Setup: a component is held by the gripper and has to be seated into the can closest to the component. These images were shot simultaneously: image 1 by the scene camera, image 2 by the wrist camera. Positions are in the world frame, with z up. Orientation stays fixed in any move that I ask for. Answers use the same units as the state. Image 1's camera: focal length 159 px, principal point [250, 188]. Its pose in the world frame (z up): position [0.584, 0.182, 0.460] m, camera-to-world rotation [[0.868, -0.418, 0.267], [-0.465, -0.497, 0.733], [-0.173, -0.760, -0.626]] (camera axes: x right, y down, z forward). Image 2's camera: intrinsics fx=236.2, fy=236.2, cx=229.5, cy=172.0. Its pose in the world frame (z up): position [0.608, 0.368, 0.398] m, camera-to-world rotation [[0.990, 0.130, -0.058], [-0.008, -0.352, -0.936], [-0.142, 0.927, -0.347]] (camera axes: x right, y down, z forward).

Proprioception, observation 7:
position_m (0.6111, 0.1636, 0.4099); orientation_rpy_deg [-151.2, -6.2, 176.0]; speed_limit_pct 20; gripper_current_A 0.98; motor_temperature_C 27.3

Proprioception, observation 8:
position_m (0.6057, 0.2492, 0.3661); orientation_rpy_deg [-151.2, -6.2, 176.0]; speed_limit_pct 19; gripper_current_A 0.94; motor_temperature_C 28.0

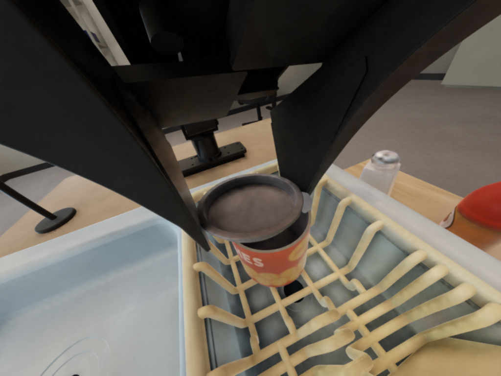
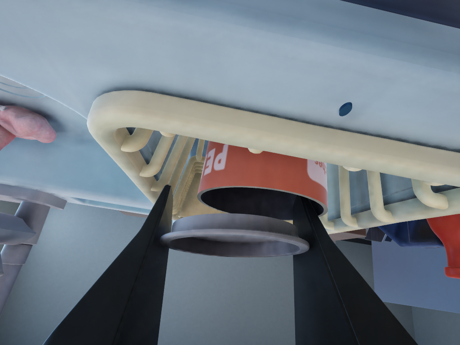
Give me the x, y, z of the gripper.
(0.6057, 0.2492, 0.3661)
